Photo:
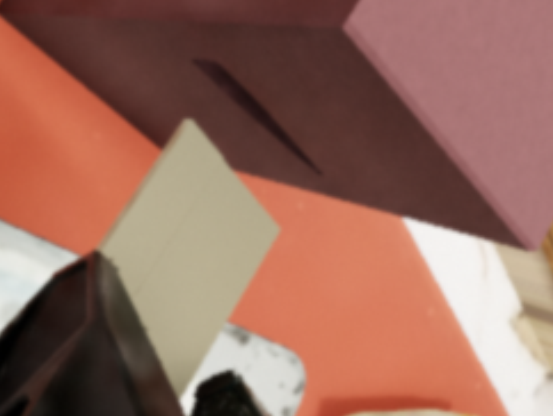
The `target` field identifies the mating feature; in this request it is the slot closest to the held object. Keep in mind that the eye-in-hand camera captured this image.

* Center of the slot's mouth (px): (266, 121)
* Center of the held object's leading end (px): (236, 176)
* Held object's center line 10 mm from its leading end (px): (192, 247)
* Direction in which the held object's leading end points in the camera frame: [0.50, -0.79, 0.36]
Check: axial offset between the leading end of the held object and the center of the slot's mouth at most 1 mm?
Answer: No
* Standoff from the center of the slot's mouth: 7.8 mm
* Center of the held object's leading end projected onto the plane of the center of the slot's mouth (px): (271, 119)
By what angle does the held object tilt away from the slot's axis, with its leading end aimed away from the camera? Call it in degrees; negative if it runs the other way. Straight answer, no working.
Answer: +13
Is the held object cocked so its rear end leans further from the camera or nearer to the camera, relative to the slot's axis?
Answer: Nearer
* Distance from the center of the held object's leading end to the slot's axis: 1.7 mm
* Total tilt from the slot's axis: 13°
